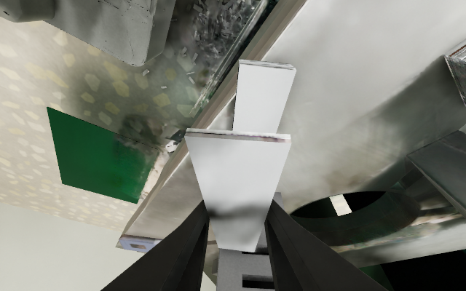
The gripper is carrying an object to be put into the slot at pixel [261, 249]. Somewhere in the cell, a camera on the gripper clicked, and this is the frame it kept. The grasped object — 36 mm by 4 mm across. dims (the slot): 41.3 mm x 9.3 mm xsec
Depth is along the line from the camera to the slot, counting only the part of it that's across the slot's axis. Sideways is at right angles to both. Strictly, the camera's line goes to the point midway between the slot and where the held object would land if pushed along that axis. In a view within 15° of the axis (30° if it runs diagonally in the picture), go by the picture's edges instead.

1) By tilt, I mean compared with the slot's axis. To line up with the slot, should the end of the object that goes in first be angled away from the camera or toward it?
toward
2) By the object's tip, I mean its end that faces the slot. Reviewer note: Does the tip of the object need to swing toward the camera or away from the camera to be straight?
The tip needs to swing 6° toward the camera.
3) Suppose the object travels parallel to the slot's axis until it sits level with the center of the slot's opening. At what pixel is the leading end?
x=236, y=248
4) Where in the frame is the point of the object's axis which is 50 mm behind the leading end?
x=236, y=231
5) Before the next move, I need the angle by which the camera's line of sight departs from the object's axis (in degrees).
12°
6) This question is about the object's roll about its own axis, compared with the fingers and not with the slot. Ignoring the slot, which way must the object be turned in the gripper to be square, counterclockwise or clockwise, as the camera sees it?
It must be turned counterclockwise in the gripper.
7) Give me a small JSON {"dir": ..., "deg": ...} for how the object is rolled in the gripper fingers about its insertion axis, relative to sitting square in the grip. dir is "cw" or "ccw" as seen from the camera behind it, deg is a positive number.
{"dir": "cw", "deg": 6}
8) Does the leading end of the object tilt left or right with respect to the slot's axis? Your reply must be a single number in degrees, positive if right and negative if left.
3
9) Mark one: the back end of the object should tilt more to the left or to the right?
right
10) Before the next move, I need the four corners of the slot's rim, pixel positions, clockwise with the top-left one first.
x=241, y=243, x=280, y=245, x=282, y=256, x=241, y=253
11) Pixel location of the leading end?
x=236, y=247
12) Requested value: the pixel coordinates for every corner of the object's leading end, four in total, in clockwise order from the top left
x=219, y=243, x=254, y=247, x=254, y=252, x=218, y=247
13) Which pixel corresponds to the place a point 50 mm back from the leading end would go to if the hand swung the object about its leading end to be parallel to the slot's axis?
x=242, y=227
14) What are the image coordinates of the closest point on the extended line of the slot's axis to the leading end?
x=262, y=249
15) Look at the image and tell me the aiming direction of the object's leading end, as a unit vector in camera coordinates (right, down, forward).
[0.01, 0.70, 0.71]
